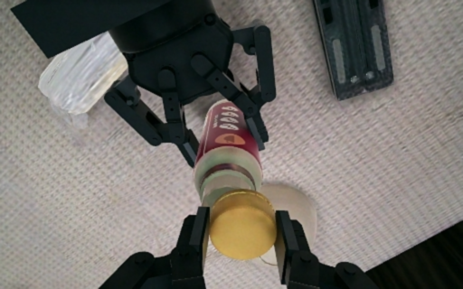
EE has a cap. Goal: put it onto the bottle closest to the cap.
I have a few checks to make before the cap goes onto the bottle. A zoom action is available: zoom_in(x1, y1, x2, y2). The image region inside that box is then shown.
zoom_in(170, 149, 310, 289)
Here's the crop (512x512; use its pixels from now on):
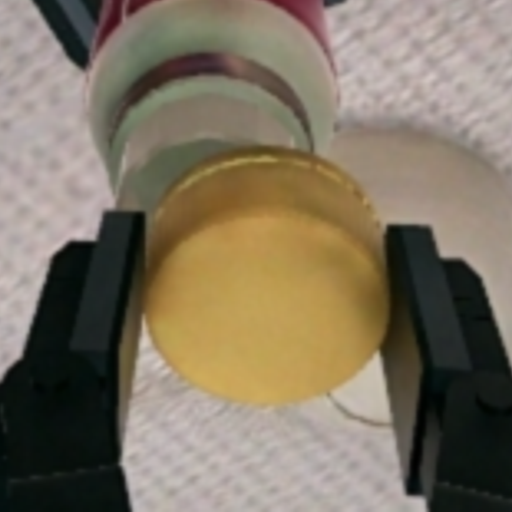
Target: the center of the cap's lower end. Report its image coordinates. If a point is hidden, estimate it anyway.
(265, 243)
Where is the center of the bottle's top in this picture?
(209, 214)
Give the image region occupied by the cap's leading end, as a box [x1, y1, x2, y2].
[149, 145, 382, 334]
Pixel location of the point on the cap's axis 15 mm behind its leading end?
(266, 303)
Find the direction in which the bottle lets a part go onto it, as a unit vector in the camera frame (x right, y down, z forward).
[0.00, -0.42, 0.91]
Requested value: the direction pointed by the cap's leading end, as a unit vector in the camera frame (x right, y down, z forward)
[0.03, -0.42, 0.91]
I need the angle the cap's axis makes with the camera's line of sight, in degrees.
38°
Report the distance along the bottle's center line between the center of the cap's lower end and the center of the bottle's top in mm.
8.5 mm
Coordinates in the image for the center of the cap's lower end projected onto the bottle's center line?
(208, 244)
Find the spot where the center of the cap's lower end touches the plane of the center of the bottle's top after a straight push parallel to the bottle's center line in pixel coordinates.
(264, 213)
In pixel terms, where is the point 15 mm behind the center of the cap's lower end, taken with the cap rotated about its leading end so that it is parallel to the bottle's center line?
(268, 303)
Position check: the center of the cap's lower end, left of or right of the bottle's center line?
Right
